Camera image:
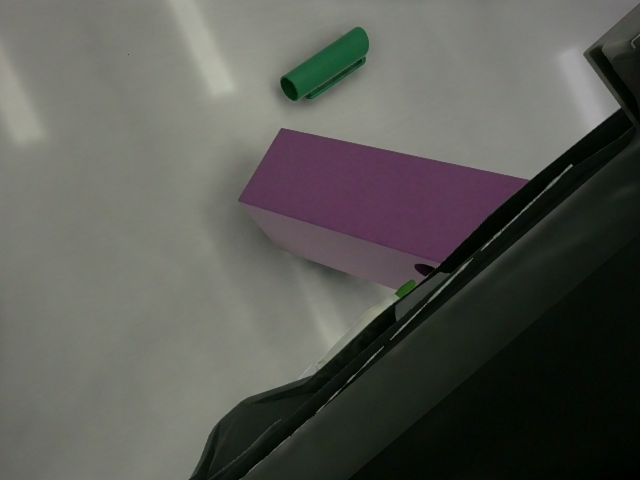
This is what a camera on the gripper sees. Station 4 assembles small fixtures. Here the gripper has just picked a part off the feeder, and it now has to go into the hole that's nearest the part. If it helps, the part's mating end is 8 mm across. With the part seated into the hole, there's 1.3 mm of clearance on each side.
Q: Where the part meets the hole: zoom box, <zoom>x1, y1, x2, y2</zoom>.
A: <zoom>380, 220, 480, 320</zoom>
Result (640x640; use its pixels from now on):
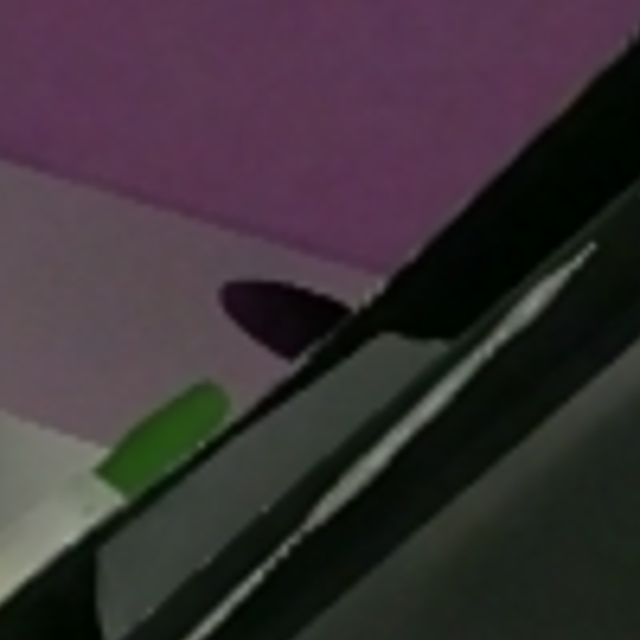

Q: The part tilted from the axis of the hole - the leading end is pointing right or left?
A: right

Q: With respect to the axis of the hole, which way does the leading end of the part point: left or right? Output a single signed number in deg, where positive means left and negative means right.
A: -16.6

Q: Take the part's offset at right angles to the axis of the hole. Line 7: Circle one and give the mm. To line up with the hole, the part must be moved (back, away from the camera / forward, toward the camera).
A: Back, away from the camera, 5.1 mm

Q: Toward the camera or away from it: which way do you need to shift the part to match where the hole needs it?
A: Away

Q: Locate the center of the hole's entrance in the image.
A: (327, 339)

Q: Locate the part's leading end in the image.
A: (221, 387)

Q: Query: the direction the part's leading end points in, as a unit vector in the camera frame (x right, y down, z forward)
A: [0.69, -0.69, 0.24]

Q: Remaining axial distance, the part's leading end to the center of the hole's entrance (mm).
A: 5.8 mm

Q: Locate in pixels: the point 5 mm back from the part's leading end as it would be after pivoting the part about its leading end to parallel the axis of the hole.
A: (175, 488)

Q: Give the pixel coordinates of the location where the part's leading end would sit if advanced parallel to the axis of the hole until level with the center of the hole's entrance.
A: (274, 273)
